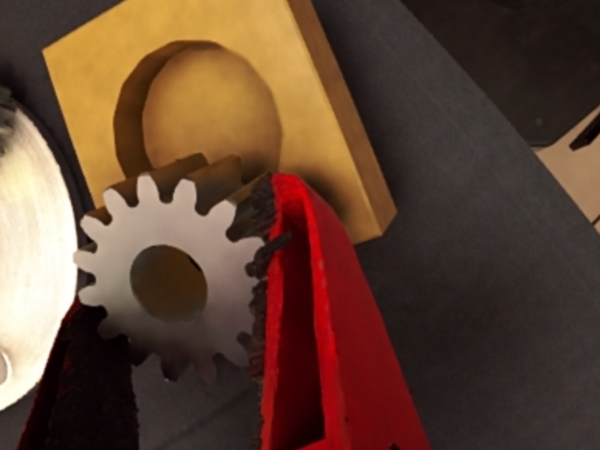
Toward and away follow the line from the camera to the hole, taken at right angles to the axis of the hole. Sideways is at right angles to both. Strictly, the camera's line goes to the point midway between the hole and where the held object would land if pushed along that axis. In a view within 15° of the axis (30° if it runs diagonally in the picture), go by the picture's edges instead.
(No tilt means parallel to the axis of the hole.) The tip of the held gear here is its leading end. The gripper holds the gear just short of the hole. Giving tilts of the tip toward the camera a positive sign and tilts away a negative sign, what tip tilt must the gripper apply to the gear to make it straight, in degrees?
+4°

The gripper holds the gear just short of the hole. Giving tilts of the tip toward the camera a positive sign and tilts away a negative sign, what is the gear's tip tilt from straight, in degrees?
-4°

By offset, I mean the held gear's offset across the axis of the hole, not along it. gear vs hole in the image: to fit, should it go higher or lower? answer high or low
high

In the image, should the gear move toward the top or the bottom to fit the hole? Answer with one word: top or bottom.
top

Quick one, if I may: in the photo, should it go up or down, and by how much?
Up, 25 mm

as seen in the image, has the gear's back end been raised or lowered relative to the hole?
it's been lowered.
